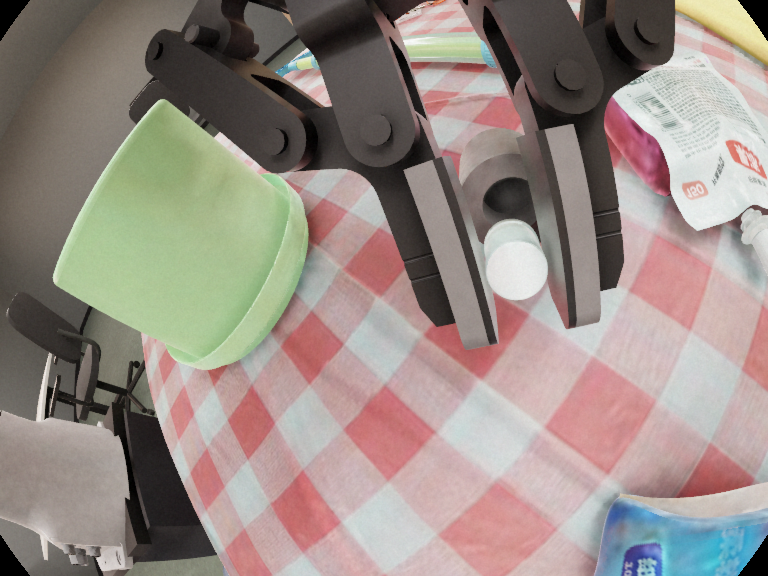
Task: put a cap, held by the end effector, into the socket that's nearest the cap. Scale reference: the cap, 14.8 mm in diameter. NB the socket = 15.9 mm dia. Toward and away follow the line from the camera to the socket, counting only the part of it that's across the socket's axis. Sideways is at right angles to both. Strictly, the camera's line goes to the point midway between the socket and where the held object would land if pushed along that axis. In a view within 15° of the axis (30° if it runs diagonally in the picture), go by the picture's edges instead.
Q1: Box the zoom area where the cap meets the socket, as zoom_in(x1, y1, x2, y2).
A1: zoom_in(460, 150, 640, 330)
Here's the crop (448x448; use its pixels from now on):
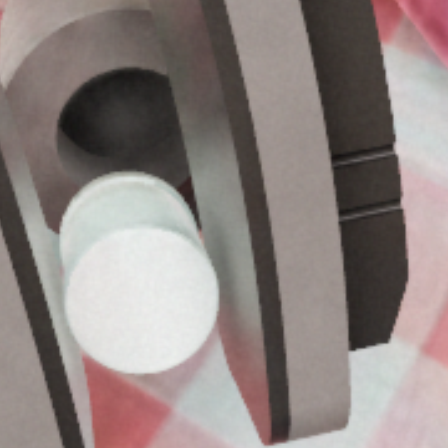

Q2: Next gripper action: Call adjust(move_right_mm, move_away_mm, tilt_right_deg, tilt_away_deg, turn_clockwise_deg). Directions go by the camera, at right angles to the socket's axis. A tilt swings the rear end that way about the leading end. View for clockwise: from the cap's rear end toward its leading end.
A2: adjust(2.8, -9.4, -1, 16, 0)

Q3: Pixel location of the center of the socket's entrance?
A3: x=130, y=139

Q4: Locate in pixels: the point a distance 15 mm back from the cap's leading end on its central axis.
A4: x=139, y=287

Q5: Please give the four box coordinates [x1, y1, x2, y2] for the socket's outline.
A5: [56, 67, 203, 204]

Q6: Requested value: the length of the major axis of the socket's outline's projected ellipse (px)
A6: 148 px

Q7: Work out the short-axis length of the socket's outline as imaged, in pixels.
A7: 136 px

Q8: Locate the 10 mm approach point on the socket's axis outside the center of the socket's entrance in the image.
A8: x=143, y=184

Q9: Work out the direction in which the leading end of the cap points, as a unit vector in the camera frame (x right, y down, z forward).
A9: [0.31, -0.41, 0.86]

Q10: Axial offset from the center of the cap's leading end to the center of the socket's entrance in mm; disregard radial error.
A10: 4.0 mm

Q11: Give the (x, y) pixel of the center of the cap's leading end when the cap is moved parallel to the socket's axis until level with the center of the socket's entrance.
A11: x=124, y=219

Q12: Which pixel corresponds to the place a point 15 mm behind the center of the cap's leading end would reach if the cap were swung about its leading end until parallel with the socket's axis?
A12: x=143, y=326

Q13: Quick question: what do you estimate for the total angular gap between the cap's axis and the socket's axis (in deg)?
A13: 16°
